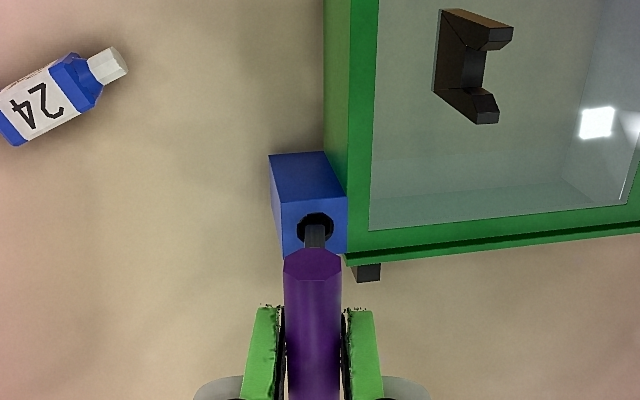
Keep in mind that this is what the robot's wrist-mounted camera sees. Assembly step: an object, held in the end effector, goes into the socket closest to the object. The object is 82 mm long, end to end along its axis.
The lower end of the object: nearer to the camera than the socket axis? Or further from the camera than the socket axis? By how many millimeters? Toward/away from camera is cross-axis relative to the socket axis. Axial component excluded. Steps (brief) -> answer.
Leading end at [315, 230], socket at [315, 229]
Gap along the axis ≈ 1.0 mm
Pushed straight in, it lands at [314, 229]
Its miss has a component of 0.1 px further from the camera
Scale that way ≈ 2.03 px/mm
Offset = 0.1 / 2.03 = 0.0 mm
=> 0.0 mm

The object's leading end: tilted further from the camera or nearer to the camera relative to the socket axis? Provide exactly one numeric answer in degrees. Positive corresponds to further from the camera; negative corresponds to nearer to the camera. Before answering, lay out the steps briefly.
Leading end at [315, 230]
50 mm back along its center line: [314, 308]
If it were straight, that would be at [342, 308]
The difference has a component of 7.7 px nearer to the camera
At about 2.32 px/mm, that's 7.7 / 2.32 = 3.3 mm
Its back end leans asin(3.3 / 50) = 4° that way, so its leading end points further from the camera
=> 4

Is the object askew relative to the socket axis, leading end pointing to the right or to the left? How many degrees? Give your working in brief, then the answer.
Leading end at [315, 230]
50 mm back along its center line: [314, 308]
If it were straight, that would be at [342, 308]
The difference has a component of 26.1 px to the left
At about 3.04 px/mm, that's 26.1 / 3.04 = 8.6 mm
Its back end leans asin(8.6 / 50) = 10° that way, so its leading end points to the right
=> right, 10°

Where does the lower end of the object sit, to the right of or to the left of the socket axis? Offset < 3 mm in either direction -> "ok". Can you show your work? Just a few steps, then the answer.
Leading end at [315, 230], socket at [315, 229]
Gap along the axis ≈ 1.0 mm
Pushed straight in, it lands at [314, 229]
Its miss has a component of 0.7 px to the left
Scale that way ≈ 2.41 px/mm
Offset = 0.7 / 2.41 = 0.3 mm
=> ok

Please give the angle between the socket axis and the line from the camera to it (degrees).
33°

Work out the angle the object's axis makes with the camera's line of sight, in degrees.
31°

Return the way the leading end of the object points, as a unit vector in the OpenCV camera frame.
[0.00, -0.46, 0.89]

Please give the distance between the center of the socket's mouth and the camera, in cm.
21.7 cm
